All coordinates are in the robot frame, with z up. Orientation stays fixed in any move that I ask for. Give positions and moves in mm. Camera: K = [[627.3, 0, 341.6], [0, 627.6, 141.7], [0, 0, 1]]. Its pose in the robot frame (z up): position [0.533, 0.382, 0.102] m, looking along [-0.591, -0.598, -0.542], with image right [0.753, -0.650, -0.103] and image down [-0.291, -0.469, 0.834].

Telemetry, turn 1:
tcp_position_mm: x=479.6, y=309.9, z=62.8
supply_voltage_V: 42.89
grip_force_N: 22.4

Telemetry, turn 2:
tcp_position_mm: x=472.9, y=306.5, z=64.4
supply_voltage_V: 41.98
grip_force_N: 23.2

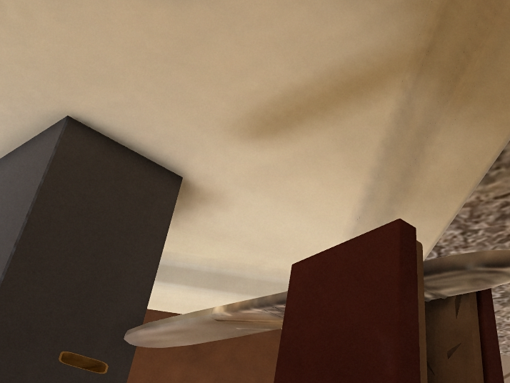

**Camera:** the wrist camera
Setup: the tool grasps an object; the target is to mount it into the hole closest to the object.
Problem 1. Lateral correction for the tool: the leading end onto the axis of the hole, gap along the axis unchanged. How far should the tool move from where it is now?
x=0.0, y=-5.4, z=1.1

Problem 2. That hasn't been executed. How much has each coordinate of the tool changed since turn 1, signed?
x=-6.7, y=-3.4, z=1.6

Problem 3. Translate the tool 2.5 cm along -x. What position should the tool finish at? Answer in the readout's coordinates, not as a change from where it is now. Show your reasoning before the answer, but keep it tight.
Now at x=472.9, y=306.5, z=64.4
Move by x=-25.0, y=0.0, z=0.0
x: 472.9 - 25.0 = 447.9
y: 306.5 + 0.0 = 306.5
z: 64.4 + 0.0 = 64.4
=> x=447.9, y=306.5, z=64.4

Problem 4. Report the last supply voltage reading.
41.98 V
